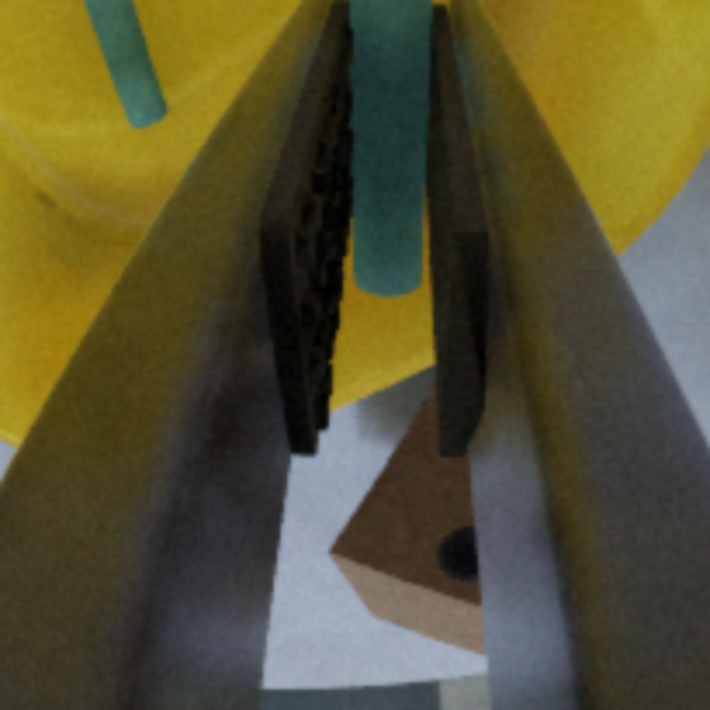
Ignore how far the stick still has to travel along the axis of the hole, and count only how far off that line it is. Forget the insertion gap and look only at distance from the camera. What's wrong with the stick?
Too far from the camera.
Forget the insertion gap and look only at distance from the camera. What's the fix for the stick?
Move it toward the camera.
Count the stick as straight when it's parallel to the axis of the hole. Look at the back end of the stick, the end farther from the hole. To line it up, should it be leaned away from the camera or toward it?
Toward it
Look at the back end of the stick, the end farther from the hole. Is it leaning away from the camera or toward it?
Away
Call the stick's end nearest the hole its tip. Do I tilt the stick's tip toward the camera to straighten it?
No.
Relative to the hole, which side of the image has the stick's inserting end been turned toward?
Left
